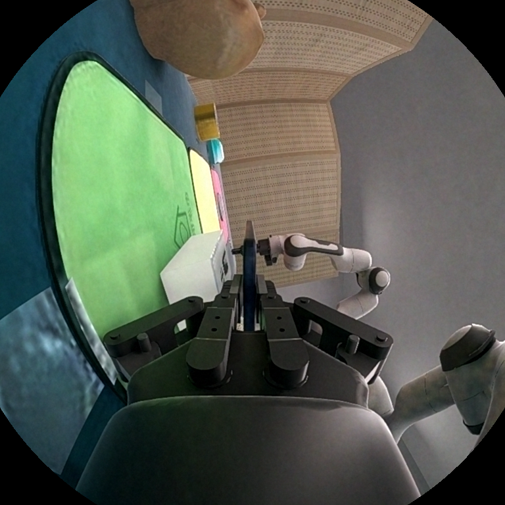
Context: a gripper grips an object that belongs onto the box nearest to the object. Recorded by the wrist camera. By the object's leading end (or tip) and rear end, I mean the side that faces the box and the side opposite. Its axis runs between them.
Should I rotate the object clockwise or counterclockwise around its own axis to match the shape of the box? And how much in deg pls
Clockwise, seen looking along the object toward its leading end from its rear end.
2° counterclockwise
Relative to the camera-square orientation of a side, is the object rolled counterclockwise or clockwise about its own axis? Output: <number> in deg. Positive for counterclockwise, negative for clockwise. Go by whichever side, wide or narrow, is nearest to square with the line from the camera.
+18
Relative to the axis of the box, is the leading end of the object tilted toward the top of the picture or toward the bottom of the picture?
up
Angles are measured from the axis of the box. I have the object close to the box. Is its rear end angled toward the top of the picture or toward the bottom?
Bottom
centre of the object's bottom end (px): (245, 264)
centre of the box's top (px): (224, 267)
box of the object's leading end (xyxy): [242, 219, 246, 346]
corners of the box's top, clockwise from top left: (223, 228), (231, 273), (227, 328), (210, 256)
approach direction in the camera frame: [-0.99, 0.16, -0.03]
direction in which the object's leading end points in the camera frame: [-1.00, -0.01, -0.02]
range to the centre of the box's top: 22.0 cm
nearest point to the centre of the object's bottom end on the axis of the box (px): (245, 264)
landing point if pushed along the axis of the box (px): (224, 267)
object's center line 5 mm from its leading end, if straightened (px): (249, 263)
